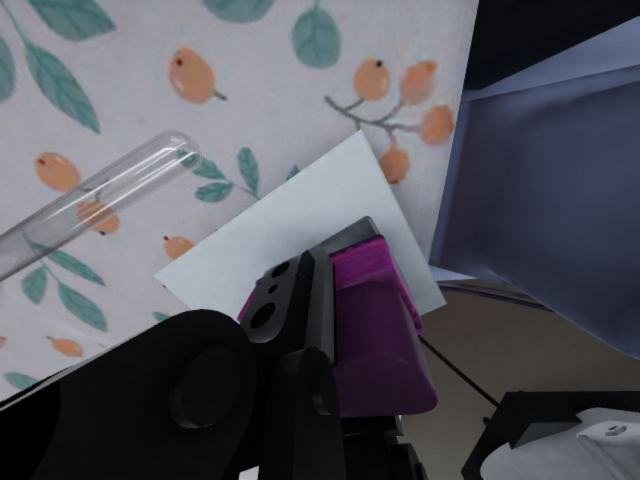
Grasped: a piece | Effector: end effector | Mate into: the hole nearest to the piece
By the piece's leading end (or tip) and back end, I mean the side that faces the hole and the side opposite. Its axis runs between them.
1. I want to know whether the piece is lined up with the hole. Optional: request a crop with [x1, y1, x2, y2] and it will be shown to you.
[220, 150, 480, 410]
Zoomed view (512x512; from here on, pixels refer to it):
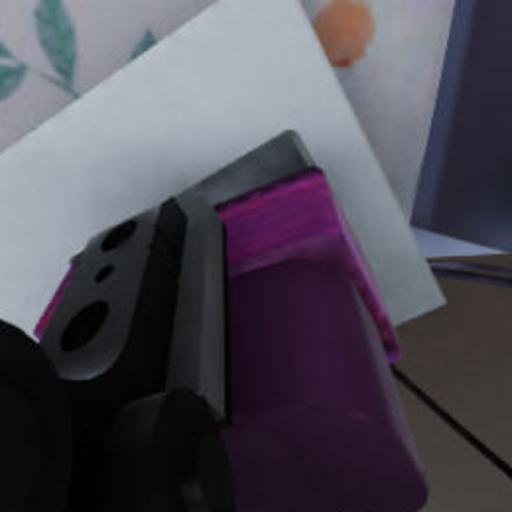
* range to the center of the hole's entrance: 9.6 cm
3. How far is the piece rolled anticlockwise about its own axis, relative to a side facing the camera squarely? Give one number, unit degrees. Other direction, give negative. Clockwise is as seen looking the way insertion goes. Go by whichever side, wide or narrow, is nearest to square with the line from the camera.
35
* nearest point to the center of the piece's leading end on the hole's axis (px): (211, 272)
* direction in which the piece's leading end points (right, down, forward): [0.13, -0.52, 0.85]
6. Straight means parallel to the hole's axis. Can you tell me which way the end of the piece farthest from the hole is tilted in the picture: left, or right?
Left
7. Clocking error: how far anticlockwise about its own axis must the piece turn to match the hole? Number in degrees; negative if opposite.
2
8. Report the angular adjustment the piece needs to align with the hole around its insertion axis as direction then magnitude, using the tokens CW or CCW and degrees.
CCW 2
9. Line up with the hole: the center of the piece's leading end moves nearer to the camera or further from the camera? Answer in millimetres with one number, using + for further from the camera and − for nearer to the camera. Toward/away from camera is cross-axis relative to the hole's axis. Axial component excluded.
0
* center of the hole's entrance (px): (209, 250)
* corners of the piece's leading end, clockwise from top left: (67, 264), (319, 161), (376, 278), (142, 342)
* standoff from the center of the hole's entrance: 9 mm
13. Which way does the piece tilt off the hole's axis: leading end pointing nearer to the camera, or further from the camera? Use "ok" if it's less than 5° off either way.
nearer
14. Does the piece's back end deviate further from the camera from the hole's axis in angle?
yes
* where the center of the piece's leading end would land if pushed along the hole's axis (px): (211, 248)
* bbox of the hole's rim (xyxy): [65, 125, 357, 347]
